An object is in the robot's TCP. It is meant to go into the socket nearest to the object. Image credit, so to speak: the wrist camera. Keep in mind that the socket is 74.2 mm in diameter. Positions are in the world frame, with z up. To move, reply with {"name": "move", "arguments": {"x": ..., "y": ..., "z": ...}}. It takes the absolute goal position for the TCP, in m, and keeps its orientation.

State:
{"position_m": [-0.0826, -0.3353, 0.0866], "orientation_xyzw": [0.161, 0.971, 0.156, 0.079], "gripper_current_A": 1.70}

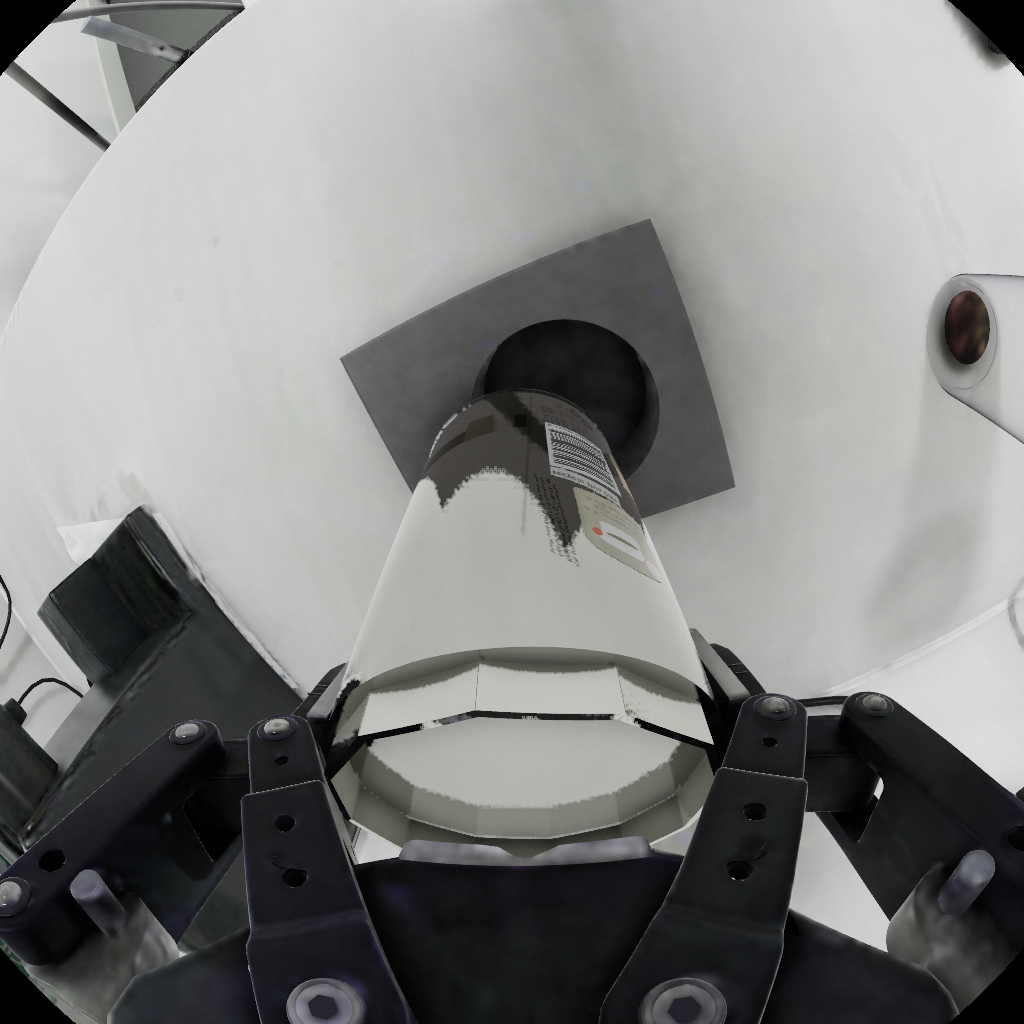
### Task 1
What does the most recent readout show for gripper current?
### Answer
1.70 A
